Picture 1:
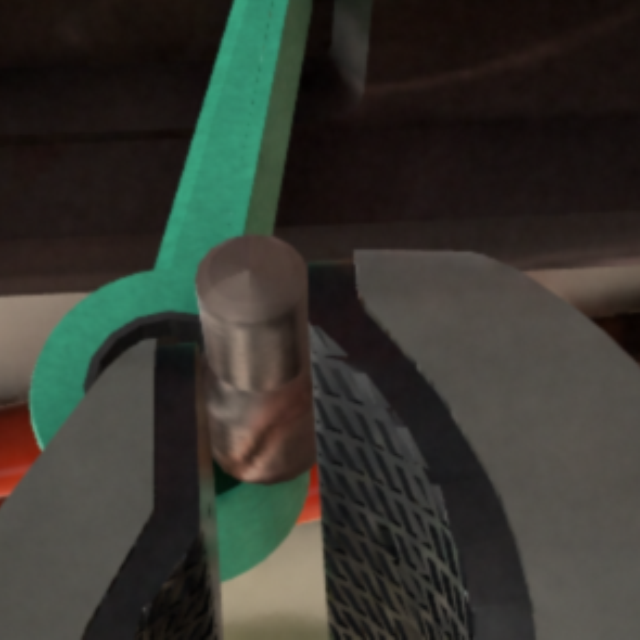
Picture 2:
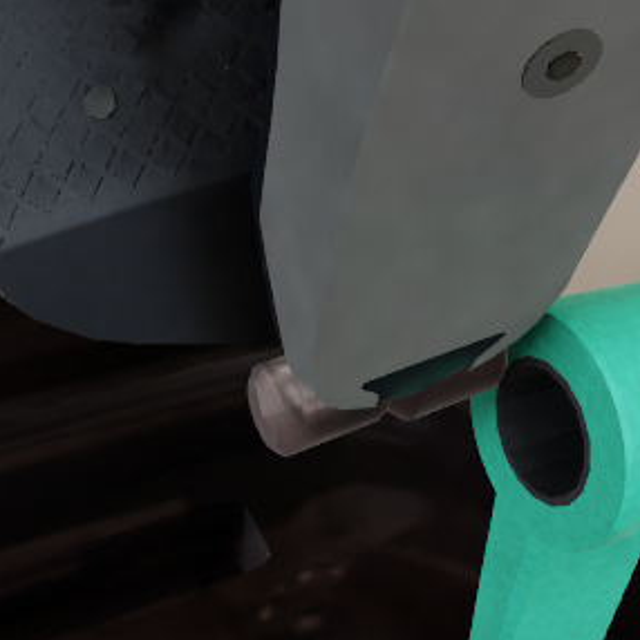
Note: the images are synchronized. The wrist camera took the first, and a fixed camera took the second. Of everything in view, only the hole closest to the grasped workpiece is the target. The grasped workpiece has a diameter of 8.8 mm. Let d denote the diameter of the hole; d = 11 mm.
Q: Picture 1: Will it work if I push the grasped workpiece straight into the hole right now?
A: Not yet. Tilt the grasped workpiece's back end 6 degrees towards the camera, pivoting on its leading end. Shift the grasped workpiece 6.7 mm left and 6.7 mm away from the camera. Then push it straight in.
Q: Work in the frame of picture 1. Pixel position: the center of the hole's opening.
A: [167, 382]
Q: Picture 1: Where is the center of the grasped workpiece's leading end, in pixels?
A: [269, 439]
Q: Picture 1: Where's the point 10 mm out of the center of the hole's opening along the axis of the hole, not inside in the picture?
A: [152, 315]
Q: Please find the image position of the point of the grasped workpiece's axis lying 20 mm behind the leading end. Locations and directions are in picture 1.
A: [250, 272]
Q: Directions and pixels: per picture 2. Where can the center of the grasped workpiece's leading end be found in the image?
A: [483, 335]
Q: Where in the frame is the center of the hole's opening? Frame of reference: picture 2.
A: [540, 432]
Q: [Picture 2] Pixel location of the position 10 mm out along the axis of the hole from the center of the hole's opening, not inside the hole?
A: [436, 465]
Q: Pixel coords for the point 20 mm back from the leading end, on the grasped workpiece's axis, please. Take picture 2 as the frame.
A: [264, 413]
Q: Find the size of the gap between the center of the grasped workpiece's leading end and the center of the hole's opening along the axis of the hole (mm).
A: 0.8 mm
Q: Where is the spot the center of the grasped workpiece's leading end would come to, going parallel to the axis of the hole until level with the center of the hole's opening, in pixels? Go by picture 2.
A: [492, 333]
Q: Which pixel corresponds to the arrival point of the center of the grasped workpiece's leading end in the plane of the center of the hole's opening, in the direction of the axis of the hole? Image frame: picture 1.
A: [269, 444]
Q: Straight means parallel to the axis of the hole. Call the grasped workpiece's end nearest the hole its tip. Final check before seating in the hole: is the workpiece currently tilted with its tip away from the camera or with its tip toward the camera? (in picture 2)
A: It is tilted with its tip 3° toward the camera.
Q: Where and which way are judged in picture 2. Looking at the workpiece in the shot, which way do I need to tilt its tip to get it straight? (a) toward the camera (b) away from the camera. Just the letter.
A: b
